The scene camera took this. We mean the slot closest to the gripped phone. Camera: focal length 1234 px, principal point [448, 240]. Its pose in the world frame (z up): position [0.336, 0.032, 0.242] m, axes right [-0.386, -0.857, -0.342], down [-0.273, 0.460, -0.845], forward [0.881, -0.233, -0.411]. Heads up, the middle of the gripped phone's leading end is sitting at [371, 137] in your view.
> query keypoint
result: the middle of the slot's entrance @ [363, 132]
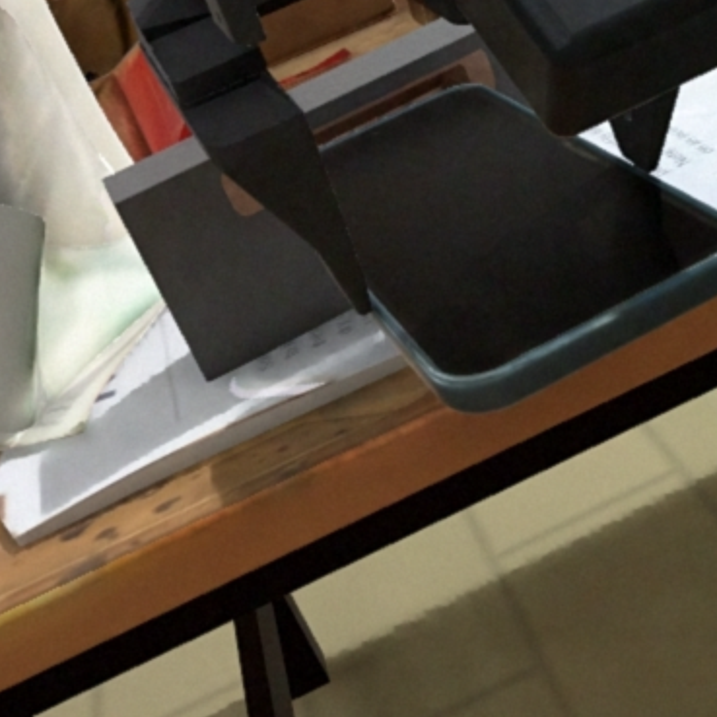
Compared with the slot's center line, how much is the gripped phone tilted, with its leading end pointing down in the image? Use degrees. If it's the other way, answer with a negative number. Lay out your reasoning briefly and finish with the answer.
Leading end at [371, 137]
50 mm back along its center line: [423, 178]
If it were straight, that would be at [421, 172]
The difference has a component of 6.2 px down in the image
At about 3.19 px/mm, that's 6.2 / 3.19 = 1.9 mm
Its rear end leans asin(1.9 / 50) = 2° that way, so its leading end points up in the image
Answer: -2
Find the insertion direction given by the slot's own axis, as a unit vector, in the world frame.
[1.00, -0.03, 0.00]
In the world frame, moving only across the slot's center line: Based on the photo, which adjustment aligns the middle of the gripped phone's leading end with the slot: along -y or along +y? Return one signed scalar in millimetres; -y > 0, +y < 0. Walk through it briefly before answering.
Move right ≈ -0.1 mm, along [-0.03, -0.93, -0.37]
Move down in the image ≈ 0.2 mm, along [0.01, 0.37, -0.93]
y: -0.1 × -0.93 + 0.2 × 0.37 = 0.2 mm
Answer: -0.2
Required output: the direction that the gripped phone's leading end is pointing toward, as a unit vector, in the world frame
[1.00, -0.03, 0.04]
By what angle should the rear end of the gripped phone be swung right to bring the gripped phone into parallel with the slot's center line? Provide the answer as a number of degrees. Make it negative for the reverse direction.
-1
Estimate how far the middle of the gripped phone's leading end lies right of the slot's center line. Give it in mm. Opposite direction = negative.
0.1
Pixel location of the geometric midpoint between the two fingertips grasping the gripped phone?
[503, 231]
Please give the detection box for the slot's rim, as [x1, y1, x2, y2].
[247, 66, 472, 200]
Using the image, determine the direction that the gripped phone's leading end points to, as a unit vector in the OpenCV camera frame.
[-0.37, -0.32, 0.87]
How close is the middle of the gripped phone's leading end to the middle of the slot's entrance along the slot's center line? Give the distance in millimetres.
8.6 mm
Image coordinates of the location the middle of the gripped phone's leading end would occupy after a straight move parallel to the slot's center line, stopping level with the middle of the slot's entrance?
[363, 132]
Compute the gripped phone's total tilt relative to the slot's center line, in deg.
2
